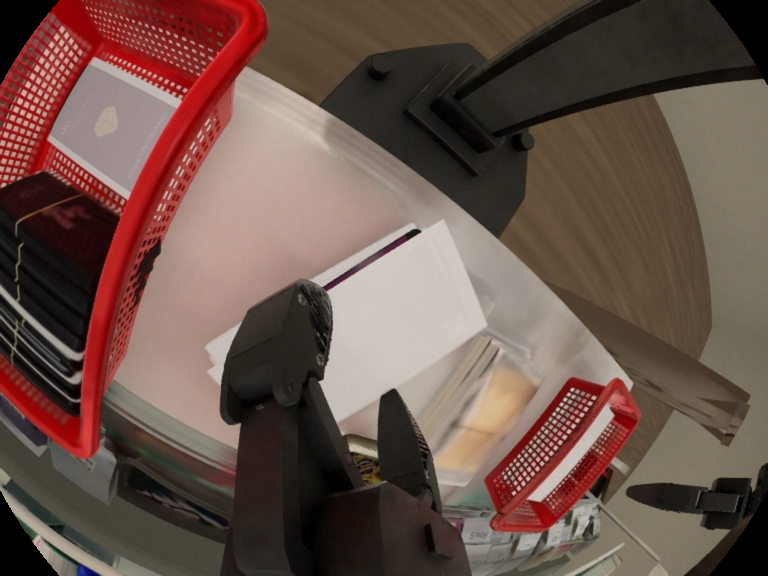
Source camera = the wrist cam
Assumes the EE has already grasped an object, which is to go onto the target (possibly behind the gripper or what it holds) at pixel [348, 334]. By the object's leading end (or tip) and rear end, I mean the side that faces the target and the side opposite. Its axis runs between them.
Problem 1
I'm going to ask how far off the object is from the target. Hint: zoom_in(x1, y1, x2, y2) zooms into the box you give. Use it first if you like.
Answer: zoom_in(170, 120, 580, 530)
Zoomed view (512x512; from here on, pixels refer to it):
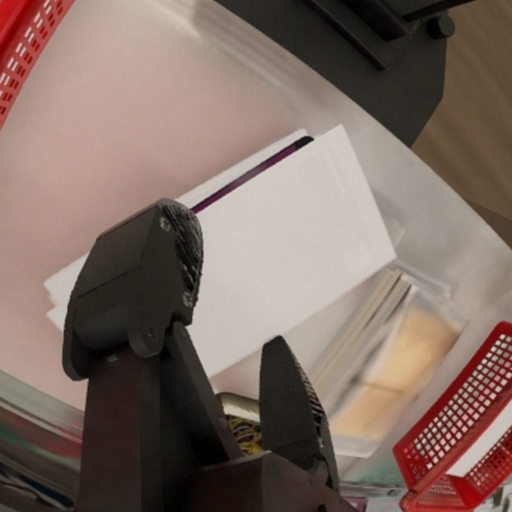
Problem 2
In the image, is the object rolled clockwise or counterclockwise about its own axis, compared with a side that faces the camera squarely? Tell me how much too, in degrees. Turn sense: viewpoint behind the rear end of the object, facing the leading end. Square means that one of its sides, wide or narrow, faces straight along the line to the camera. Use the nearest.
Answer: counterclockwise, 13 degrees
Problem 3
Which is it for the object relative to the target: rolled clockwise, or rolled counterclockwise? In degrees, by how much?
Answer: 0 degrees
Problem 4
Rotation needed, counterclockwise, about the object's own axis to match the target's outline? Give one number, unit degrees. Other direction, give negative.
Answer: 0
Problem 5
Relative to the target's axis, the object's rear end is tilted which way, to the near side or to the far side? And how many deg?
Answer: far side, 7 degrees
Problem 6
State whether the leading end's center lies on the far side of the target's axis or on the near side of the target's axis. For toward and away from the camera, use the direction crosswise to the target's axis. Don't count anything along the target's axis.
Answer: far side
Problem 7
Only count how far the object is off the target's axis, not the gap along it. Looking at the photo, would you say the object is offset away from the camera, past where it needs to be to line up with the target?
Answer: Yes
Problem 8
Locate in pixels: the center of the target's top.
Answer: [222, 267]
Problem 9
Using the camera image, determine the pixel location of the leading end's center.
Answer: [231, 288]
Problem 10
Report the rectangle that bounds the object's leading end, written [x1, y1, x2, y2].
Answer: [46, 123, 395, 407]
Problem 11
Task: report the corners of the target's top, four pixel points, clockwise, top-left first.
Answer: [68, 291], [311, 131], [367, 239], [149, 381]
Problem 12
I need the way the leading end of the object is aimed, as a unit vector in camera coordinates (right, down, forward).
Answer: [-0.28, -0.33, 0.90]
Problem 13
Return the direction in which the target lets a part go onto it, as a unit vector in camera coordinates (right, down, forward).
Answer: [-0.25, -0.22, 0.94]
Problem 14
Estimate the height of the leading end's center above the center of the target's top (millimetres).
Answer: 18.0 mm
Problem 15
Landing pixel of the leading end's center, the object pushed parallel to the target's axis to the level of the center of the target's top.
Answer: [226, 274]
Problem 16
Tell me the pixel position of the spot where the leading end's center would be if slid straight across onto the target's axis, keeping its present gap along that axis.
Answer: [227, 280]
